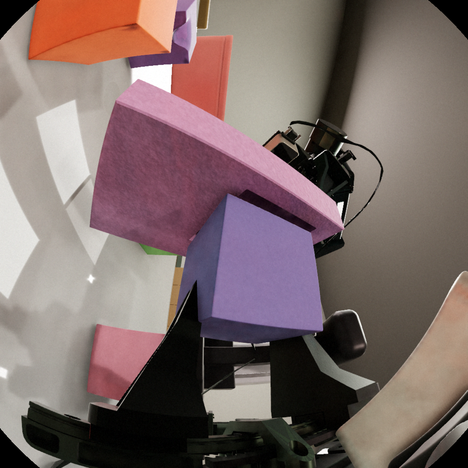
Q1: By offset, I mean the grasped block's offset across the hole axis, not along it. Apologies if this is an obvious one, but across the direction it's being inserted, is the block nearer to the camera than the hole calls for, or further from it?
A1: nearer
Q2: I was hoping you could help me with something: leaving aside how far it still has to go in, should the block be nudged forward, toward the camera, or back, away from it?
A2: back
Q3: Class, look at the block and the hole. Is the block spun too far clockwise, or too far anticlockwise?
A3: anticlockwise
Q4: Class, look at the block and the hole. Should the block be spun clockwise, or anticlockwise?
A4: clockwise
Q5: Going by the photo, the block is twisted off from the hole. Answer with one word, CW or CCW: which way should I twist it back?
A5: CW
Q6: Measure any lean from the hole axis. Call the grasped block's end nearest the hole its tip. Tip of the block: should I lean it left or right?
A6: Left.
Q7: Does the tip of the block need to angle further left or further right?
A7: Further left
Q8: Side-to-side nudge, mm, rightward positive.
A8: 4.3 mm
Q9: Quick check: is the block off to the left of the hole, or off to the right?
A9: It's off to the left.
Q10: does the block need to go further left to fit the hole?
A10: no
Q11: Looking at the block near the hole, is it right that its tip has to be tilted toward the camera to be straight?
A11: Yes
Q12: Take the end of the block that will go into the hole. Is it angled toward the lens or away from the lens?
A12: Away from the lens
